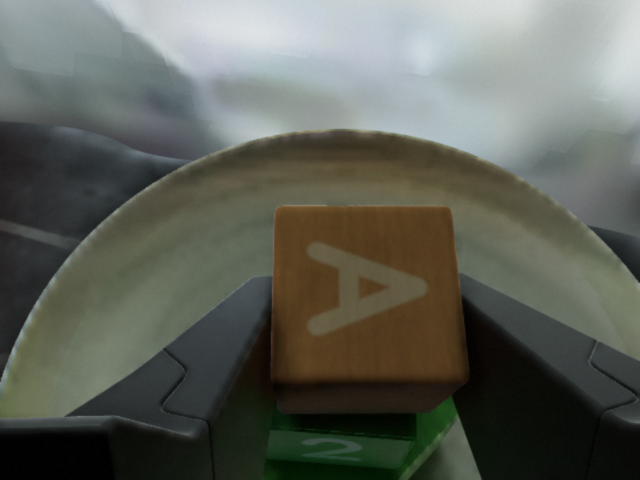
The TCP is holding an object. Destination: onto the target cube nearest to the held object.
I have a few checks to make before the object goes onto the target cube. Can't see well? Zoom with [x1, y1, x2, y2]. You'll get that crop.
[200, 180, 500, 480]
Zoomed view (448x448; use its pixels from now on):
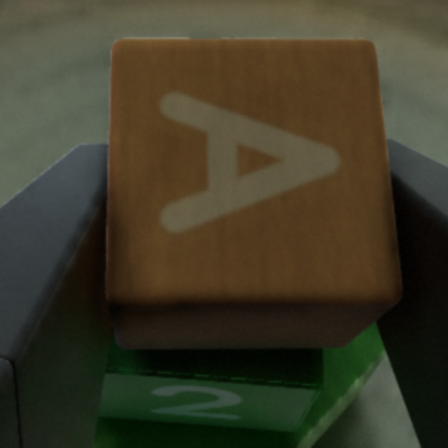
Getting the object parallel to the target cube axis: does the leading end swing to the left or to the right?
Right
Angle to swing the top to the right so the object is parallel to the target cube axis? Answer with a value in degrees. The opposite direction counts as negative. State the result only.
-2
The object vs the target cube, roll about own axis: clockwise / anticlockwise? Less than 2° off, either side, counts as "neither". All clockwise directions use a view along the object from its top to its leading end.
Anticlockwise
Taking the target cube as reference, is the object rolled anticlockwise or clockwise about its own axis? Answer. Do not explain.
Anticlockwise
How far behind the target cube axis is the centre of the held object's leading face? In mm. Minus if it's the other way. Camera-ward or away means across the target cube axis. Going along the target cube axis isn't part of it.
3
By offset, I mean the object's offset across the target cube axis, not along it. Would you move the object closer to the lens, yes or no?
Yes
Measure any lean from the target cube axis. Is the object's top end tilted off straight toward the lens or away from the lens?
Toward the lens, 6 degrees.
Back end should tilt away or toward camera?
away
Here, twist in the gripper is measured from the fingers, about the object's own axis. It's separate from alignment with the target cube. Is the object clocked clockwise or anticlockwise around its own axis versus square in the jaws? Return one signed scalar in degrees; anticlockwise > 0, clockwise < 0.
-1
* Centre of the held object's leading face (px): (228, 236)
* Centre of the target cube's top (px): (206, 261)
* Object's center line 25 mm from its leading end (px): (246, 173)
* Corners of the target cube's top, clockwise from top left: (102, 148), (323, 164), (324, 391), (73, 371)
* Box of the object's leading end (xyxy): [115, 132, 349, 351]
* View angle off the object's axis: 16°
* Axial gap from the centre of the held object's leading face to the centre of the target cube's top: 3 mm
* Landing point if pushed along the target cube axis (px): (227, 243)
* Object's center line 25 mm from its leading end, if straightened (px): (241, 149)
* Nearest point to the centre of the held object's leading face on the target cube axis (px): (207, 254)
